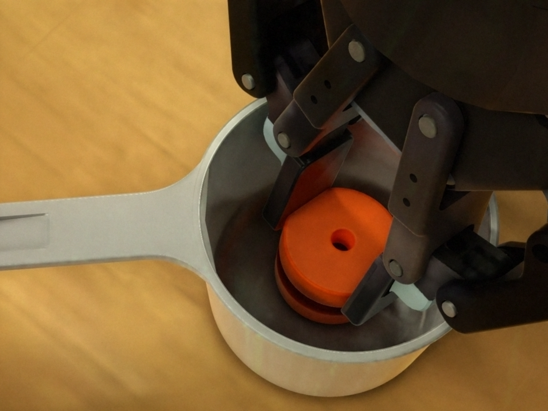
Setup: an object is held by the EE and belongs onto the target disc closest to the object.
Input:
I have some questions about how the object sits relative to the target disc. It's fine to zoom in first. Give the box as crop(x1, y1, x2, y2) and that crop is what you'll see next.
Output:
crop(240, 200, 430, 390)
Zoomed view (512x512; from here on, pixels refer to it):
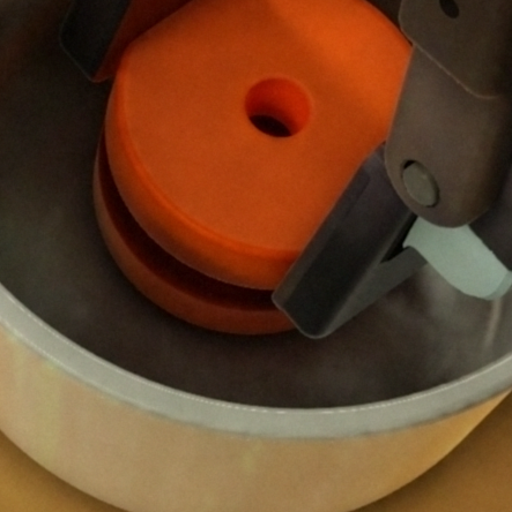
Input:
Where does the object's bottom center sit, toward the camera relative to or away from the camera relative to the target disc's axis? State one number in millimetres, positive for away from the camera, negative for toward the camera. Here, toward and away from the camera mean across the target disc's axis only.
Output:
0
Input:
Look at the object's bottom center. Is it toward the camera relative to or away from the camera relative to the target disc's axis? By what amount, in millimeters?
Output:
0 mm
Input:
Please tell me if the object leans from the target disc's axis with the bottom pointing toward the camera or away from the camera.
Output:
Toward
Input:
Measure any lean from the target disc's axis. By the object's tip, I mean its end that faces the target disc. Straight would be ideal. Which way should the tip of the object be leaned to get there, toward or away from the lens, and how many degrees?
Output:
Away from the lens, 4°
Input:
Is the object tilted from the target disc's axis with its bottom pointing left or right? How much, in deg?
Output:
Left, 3°
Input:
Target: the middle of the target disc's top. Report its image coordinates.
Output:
(255, 160)
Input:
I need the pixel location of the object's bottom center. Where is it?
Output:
(262, 144)
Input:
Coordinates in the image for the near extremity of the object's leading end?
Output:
(222, 285)
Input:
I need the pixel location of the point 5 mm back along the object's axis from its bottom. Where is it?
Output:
(270, 126)
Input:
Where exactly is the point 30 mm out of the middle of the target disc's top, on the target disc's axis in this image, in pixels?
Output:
(284, 58)
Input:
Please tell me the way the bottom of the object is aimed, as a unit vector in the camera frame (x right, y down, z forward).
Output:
[-0.13, 0.46, 0.88]
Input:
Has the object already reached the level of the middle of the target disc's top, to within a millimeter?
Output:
No
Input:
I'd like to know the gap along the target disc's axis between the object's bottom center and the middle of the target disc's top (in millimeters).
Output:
6 mm
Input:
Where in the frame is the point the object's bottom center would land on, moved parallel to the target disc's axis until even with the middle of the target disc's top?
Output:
(257, 163)
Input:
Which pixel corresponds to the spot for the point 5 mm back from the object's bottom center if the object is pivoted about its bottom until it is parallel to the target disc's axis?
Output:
(267, 128)
